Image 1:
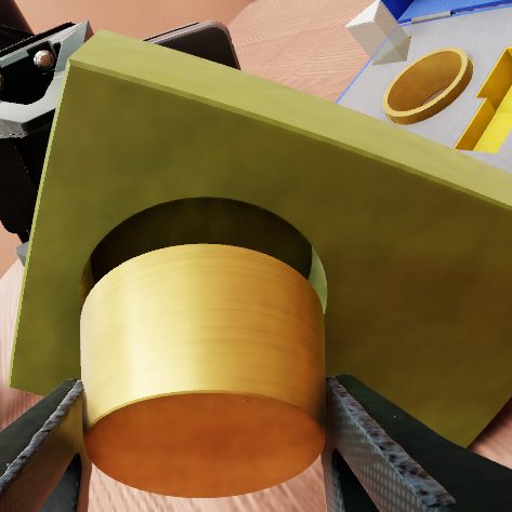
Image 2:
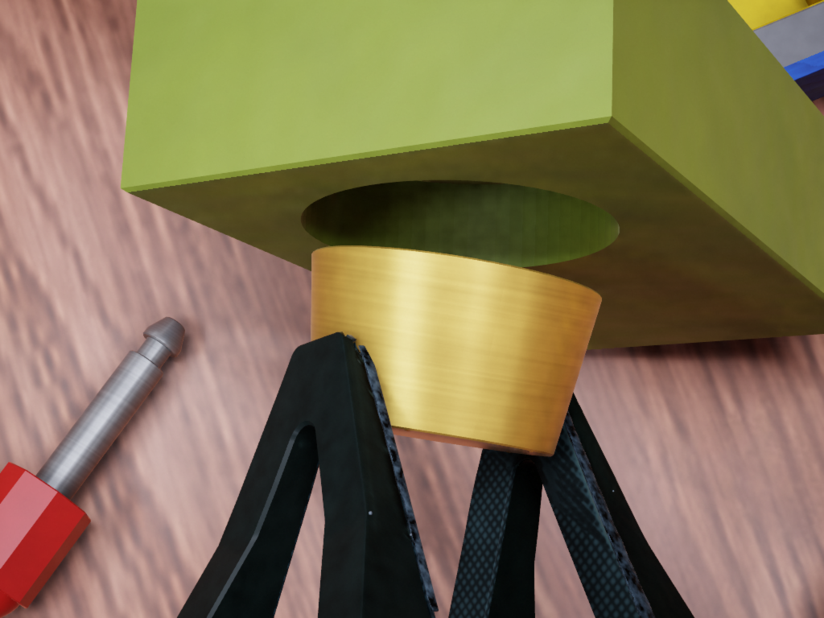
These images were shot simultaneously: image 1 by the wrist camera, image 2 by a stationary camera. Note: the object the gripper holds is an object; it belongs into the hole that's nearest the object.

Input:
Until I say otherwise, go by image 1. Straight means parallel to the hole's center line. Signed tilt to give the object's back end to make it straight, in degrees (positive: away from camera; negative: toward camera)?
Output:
-9°
